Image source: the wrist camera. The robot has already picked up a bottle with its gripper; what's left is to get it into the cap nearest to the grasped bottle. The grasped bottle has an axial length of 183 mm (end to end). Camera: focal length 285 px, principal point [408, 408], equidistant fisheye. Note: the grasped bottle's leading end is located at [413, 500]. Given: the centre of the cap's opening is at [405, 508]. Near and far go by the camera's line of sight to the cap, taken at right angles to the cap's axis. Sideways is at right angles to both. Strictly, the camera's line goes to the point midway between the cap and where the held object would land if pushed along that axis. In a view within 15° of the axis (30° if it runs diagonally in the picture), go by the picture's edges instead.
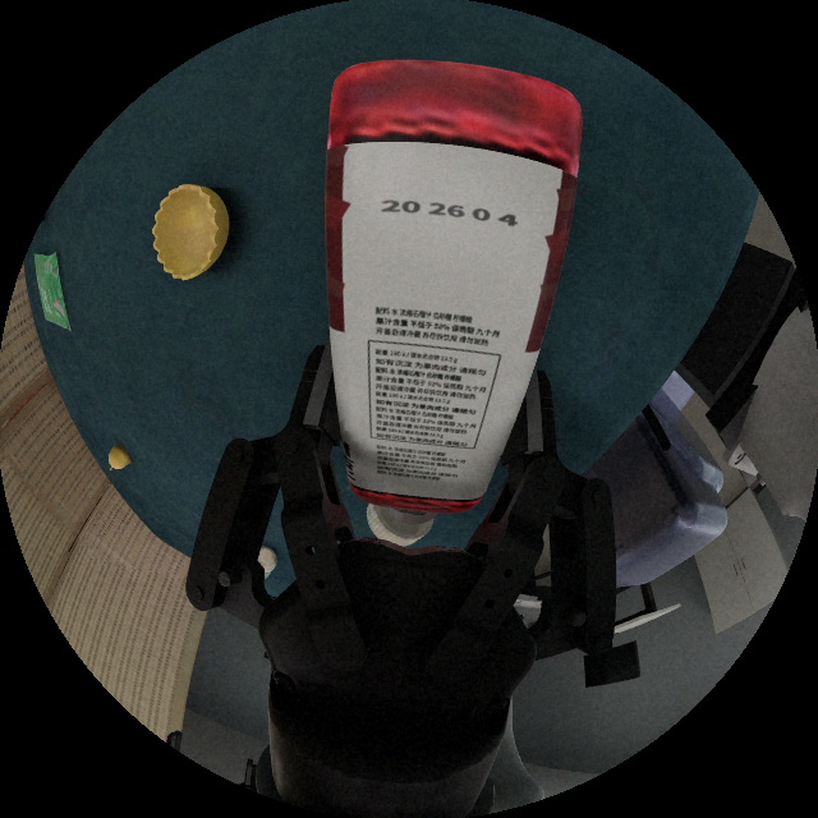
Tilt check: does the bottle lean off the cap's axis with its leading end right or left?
right
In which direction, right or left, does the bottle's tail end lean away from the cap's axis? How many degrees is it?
left, 19°
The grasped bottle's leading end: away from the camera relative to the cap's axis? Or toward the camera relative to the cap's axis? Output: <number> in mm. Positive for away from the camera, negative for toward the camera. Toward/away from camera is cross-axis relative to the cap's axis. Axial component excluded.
0.5
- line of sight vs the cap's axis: 38°
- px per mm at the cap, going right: 1.6
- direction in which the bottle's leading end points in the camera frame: [-0.06, 0.78, 0.63]
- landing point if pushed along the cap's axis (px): [405, 507]
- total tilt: 23°
